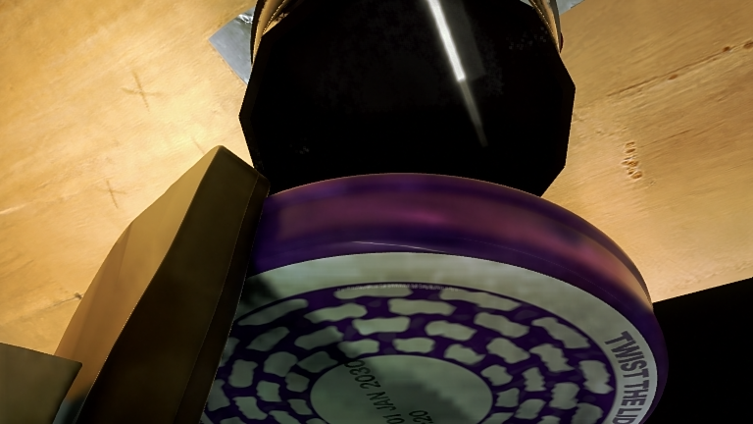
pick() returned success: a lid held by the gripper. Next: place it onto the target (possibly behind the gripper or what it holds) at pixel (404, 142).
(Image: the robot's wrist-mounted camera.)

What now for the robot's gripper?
Tilt the lid's back end 6 deg toward the viewer, pivoting on its leading end. Move the lid 0.9 mm to the right and 14.3 mm toward the viewer. Then push it straight on.
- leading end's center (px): (400, 353)
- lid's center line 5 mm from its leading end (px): (400, 386)
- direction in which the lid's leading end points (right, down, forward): [0.03, -0.68, 0.73]
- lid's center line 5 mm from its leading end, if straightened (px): (400, 384)
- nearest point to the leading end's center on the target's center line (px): (406, 282)
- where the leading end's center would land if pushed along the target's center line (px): (400, 205)
